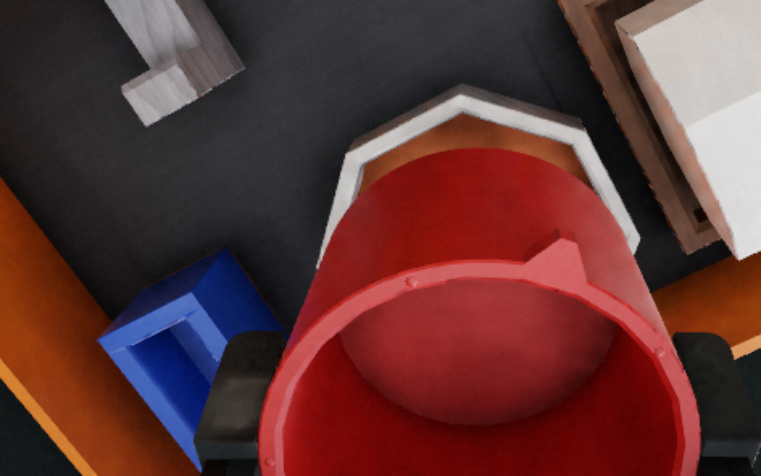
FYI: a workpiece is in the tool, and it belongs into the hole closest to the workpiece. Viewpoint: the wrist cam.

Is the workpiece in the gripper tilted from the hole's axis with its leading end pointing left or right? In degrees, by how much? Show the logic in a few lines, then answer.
Leading end at (478, 295)
30 mm back along its center line: (480, 401)
If it were straight, that would be at (474, 397)
The difference has a component of 5.7 px right
At about 7.08 px/mm, that's 5.7 / 7.08 = 0.8 mm
Its back end leans asin(0.8 / 30) = 2° that way, so its leading end points left
So: 2 degrees left
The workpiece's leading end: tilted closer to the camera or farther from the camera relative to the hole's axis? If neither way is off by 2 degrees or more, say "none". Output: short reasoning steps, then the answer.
If it were straight, the workpiece would be seen about 28° from end-on
It's seen about 29° from end-on
Its back end leans 29 - 28 = 1° farther from the camera, so its leading end points closer to the camera
So: none
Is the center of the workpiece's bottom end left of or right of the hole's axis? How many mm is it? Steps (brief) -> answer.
Leading end at (478, 295), hole at (477, 254)
Gap along the axis ≈ 30.9 mm
Pushed straight in, it lands at (480, 227)
Its miss has a component of 1.9 px right
Scale that way ≈ 4.59 px/mm
Offset = 1.9 / 4.59 = 0.4 mm
So: 0.4 mm right
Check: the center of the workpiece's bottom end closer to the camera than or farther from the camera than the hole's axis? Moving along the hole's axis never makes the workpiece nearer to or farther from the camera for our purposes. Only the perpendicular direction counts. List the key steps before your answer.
Leading end at (478, 295), hole at (477, 254)
Gap along the axis ≈ 30.9 mm
Pushed straight in, it lands at (480, 227)
Its miss has a component of 26.5 px closer to the camera
Scale that way ≈ 4.23 px/mm
Offset = 26.5 / 4.23 = 6.3 mm
So: Closer
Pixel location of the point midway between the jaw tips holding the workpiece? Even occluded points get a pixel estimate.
(479, 390)
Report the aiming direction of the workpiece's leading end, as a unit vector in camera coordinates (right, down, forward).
[-0.03, -0.32, 0.95]
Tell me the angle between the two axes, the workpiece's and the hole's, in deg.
2
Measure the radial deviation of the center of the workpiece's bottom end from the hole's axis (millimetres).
6.3
